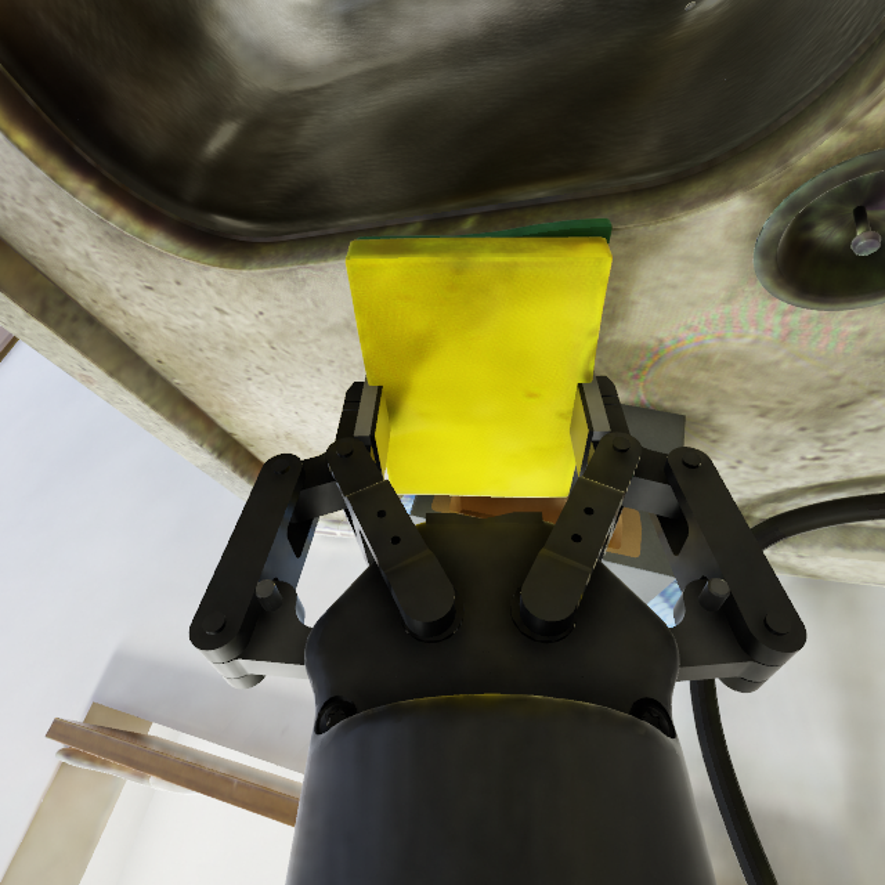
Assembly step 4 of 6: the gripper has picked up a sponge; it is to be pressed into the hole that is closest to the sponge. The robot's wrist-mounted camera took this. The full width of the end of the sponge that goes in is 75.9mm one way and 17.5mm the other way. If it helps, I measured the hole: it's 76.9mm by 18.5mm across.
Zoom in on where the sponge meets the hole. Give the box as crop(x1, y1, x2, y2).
crop(220, 170, 720, 670)
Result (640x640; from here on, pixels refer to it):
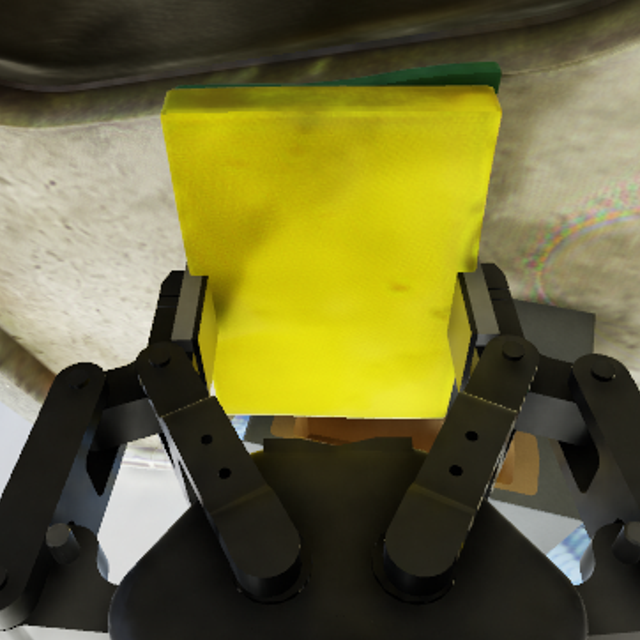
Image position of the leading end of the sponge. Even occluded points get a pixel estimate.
(330, 400)
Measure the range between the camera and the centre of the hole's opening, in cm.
24.4 cm
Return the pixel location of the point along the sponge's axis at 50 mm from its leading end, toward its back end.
(330, 290)
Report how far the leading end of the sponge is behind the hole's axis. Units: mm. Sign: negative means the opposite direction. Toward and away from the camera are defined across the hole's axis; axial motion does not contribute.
3
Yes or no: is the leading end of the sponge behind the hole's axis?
Yes
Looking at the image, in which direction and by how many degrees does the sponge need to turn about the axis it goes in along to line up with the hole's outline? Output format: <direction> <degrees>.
clockwise 13
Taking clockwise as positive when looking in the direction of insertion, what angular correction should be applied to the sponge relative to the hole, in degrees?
13°
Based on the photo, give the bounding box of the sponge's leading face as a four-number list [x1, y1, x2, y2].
[220, 382, 444, 420]
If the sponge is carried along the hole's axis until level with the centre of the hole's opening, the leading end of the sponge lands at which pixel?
(330, 421)
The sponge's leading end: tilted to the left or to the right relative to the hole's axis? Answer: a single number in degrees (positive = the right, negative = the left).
1
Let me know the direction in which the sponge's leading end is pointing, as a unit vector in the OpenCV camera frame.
[0.05, 0.68, 0.73]
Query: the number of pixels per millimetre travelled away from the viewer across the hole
2.6
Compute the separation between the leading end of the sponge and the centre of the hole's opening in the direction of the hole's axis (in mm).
17 mm
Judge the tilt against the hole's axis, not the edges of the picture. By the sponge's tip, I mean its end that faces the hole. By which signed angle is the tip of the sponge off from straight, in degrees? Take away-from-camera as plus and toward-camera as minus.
-13°
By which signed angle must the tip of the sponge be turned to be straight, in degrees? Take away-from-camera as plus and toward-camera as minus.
+13°
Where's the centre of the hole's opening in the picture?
(402, 437)
